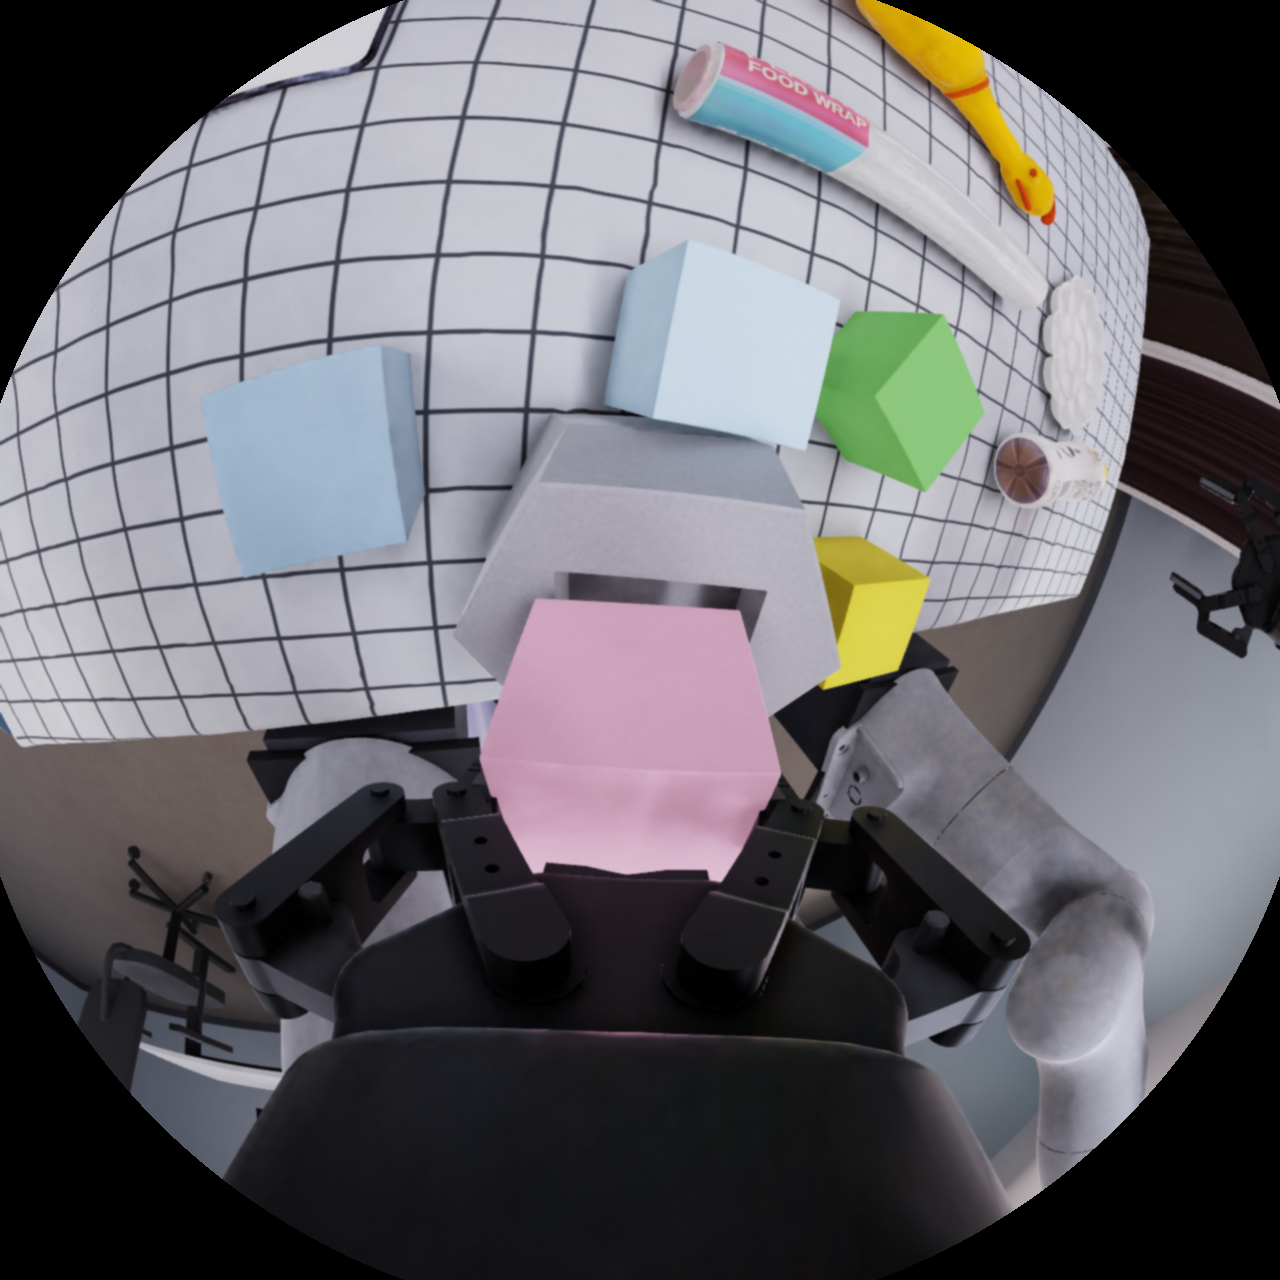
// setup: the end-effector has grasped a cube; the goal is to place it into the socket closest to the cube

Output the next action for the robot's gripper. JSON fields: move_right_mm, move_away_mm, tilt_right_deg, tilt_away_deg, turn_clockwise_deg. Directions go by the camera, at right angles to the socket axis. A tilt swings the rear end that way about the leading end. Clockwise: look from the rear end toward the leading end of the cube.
{"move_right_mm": 6.7, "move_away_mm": -5.0, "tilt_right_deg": -1, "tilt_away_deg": 9, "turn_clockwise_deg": 2}
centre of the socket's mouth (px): (651, 654)
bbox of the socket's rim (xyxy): [553, 571, 767, 714]
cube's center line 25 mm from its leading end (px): (630, 730)
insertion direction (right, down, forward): [0.04, -0.72, 0.70]
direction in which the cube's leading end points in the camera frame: [0.02, -0.60, 0.80]
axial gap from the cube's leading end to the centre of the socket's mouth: 10.0 mm
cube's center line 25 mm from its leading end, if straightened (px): (629, 737)
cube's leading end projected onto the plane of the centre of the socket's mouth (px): (634, 661)
